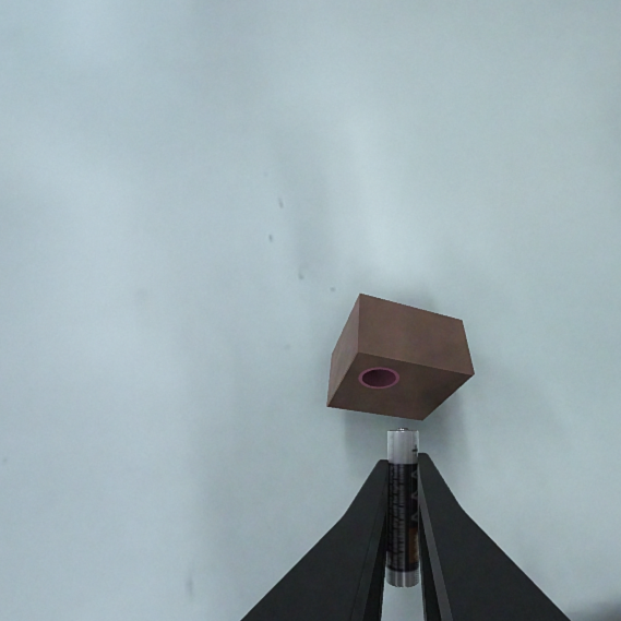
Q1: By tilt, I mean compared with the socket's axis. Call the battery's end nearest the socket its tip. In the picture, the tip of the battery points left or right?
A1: right
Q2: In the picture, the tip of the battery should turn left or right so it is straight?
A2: left
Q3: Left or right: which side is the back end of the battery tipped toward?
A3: Left
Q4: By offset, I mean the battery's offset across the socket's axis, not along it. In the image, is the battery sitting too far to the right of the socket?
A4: Yes
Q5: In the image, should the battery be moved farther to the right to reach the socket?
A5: No
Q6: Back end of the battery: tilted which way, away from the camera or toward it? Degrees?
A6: Away from the camera, 24°
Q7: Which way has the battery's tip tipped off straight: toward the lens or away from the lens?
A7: Toward the lens, by 24°.
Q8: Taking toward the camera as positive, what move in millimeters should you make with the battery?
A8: 2.5 mm
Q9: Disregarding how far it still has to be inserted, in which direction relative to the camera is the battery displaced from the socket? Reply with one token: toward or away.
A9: away
